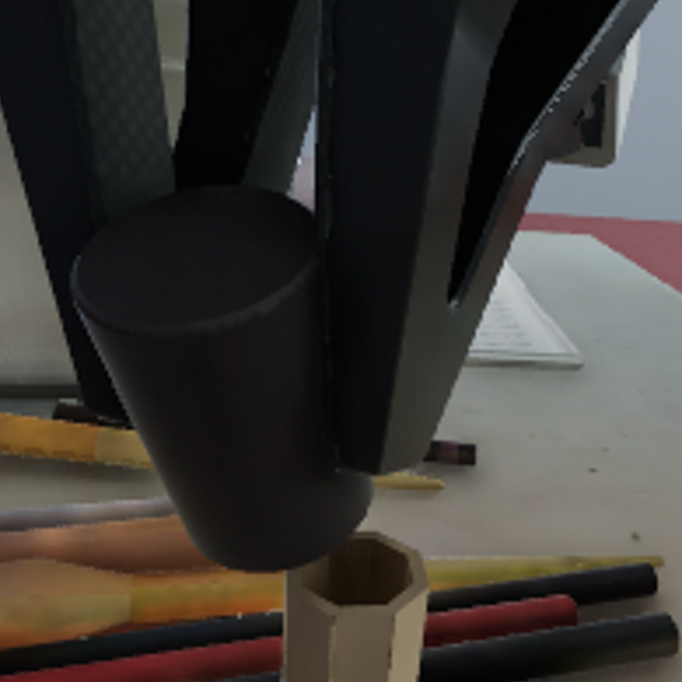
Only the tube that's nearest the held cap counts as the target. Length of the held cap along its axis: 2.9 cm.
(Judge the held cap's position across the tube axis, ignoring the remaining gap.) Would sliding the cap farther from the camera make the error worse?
Yes
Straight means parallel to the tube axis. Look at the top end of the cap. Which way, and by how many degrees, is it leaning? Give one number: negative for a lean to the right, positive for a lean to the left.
+11°
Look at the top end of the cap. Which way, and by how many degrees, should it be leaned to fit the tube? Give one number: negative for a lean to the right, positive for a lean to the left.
-11°
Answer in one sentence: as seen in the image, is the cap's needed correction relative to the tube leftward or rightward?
Its needed correction is rightward.
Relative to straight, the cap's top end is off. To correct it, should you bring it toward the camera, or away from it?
away
